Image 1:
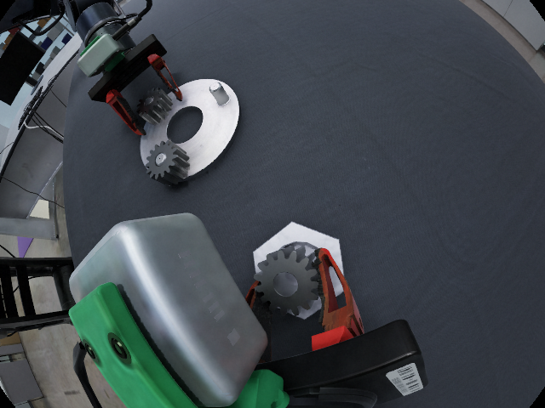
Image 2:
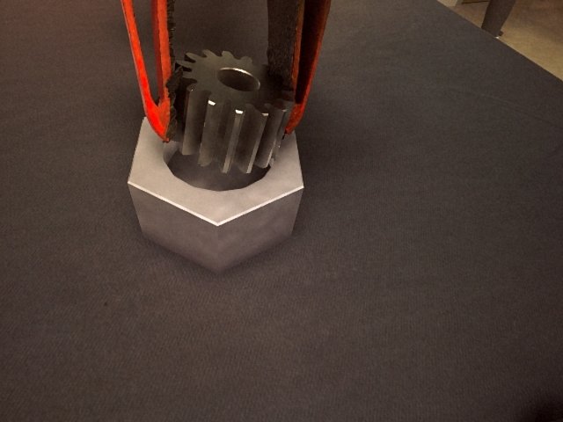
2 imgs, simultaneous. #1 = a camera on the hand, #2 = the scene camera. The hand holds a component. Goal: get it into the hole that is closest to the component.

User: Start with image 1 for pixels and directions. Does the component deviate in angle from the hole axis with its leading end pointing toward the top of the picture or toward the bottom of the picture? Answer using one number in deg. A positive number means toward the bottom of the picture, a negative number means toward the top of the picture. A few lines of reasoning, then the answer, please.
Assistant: Leading end at (295, 275)
20 mm back along its center line: (287, 282)
If it were straight, that would be at (292, 278)
The difference has a component of 3.6 px toward the bottom of the picture
At about 1.58 px/mm, that's 3.6 / 1.58 = 2.3 mm
Its tail end leans asin(2.3 / 20) = 7° that way, so its leading end points toward the top of the picture
So: -7

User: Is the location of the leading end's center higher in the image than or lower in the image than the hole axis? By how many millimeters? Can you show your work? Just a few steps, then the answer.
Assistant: Leading end at (295, 275), hole at (298, 271)
Gap along the axis ≈ 4.5 mm
Pushed straight in, it lands at (296, 274)
Its miss has a component of 2.8 px toward the bottom of the picture
Scale that way ≈ 1.36 px/mm
Offset = 2.8 / 1.36 = 2.1 mm
So: 2.1 mm lower

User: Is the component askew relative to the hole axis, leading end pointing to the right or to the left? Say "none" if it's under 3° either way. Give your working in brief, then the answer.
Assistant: Leading end at (295, 275)
20 mm back along its center line: (287, 282)
If it were straight, that would be at (292, 278)
The difference has a component of 5.1 px to the left
At about 1.62 px/mm, that's 5.1 / 1.62 = 3.1 mm
Its tail end leans asin(3.1 / 20) = 9° that way, so its leading end points to the right
So: right

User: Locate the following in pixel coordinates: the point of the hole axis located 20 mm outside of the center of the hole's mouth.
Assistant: (296, 274)

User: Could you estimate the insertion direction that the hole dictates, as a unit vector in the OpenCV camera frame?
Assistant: [0.19, 0.20, 0.96]

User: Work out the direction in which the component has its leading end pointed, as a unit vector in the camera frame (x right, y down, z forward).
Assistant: [0.34, 0.07, 0.94]

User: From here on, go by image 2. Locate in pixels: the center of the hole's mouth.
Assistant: (220, 149)

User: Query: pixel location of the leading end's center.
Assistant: (224, 138)

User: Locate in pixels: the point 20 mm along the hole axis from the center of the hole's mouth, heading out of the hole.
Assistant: (219, 107)

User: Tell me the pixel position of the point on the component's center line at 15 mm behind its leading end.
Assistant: (232, 105)

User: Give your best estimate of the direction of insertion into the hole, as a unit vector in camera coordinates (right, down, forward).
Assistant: [-0.13, 0.62, 0.78]

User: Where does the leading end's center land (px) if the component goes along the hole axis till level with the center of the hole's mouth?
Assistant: (224, 146)

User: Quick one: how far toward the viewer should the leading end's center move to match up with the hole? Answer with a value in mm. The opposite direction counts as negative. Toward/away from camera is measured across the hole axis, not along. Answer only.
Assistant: 1.8

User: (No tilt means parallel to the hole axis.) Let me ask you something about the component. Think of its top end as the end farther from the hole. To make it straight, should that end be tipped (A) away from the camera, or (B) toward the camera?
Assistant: B

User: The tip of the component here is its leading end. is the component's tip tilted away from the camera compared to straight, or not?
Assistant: no
